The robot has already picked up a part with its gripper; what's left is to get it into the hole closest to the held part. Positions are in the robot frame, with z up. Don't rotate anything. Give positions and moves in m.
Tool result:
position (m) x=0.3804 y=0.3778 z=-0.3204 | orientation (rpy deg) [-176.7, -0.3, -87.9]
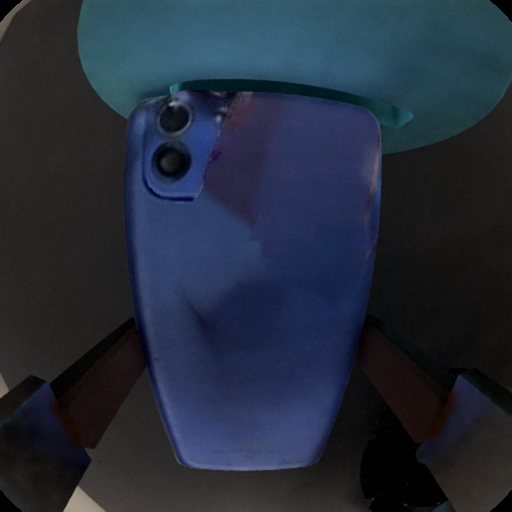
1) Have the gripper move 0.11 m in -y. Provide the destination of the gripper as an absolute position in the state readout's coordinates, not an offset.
x=0.3804 y=0.2678 z=-0.3204
